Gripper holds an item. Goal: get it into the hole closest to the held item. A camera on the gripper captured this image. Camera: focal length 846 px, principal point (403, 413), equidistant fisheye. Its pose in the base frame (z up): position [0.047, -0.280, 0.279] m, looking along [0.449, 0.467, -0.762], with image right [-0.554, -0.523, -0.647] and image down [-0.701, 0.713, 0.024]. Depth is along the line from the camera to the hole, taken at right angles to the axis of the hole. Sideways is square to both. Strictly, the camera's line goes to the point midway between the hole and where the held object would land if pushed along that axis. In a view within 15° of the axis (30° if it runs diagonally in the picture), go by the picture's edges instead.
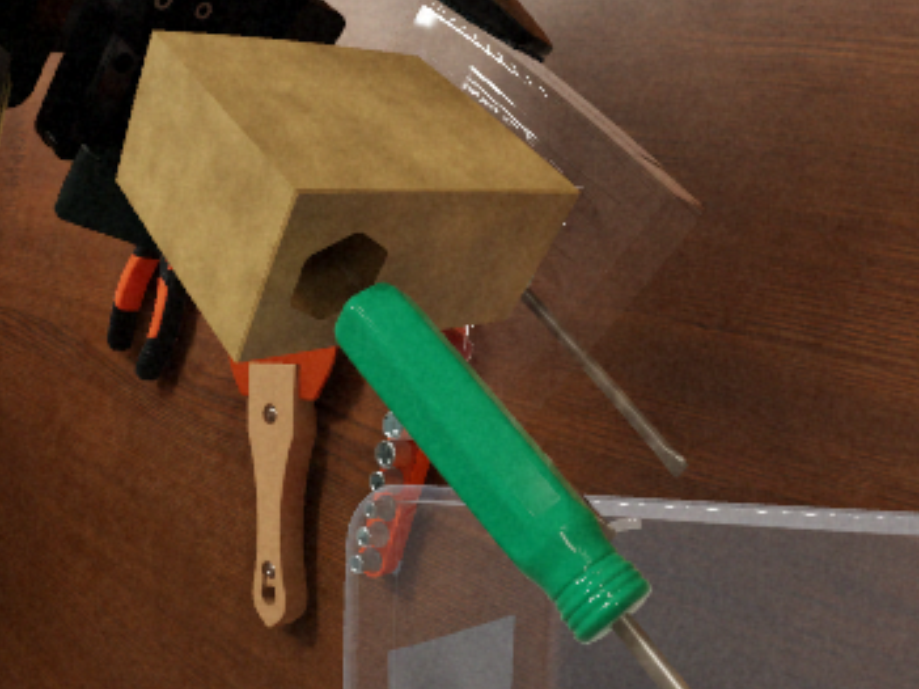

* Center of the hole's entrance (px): (339, 277)
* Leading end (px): (363, 306)
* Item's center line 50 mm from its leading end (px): (605, 602)
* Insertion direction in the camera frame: [-0.55, -0.70, 0.45]
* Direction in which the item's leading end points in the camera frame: [-0.56, -0.71, 0.44]
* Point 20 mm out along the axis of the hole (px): (420, 374)
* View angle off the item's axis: 56.9°
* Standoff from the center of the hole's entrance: 7.6 mm
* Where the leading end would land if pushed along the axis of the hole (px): (334, 271)
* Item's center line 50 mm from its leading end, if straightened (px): (605, 601)
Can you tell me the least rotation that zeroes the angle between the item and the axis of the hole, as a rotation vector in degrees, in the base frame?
[0, 1, 0]
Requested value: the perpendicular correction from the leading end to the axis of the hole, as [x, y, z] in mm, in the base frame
[0.0, 0.8, -1.6]
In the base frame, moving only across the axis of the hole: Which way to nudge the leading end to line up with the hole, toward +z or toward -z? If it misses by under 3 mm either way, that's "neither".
neither
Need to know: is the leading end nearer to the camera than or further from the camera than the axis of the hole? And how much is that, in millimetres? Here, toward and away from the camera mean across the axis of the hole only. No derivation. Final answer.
Nearer, 1.8 mm
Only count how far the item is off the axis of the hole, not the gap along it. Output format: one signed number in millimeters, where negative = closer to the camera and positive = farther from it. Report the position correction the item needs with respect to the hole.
1.8
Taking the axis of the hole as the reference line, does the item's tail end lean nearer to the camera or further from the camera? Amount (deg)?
Further, 0.9°
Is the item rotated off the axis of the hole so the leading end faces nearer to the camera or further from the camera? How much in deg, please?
Nearer, 0.9°
